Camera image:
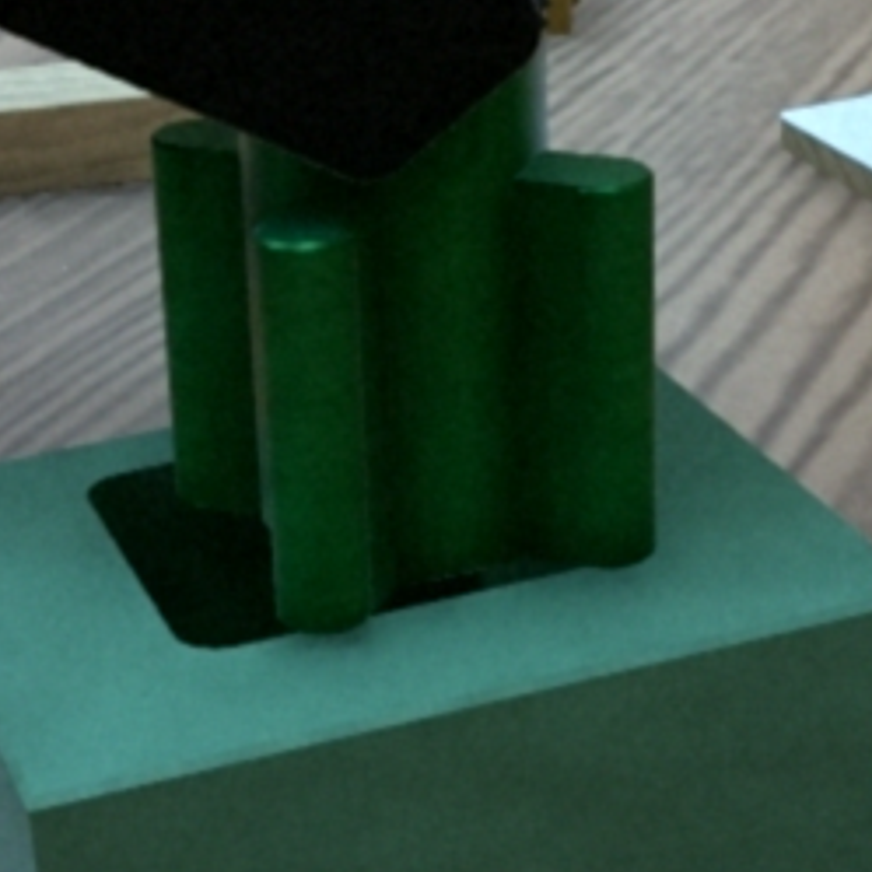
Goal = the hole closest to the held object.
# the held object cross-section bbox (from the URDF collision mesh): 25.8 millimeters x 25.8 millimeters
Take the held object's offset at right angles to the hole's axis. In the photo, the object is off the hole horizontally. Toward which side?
The right side
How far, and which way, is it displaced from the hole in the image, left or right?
5.0 mm right
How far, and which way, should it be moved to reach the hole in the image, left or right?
5.0 mm left
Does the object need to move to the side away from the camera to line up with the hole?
Yes
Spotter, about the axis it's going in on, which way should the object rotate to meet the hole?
Clockwise
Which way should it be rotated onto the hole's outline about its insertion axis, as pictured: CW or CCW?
CW
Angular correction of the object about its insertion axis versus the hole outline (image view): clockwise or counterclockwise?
clockwise
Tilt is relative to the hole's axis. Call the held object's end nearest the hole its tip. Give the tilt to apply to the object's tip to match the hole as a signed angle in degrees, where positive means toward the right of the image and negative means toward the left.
+2°
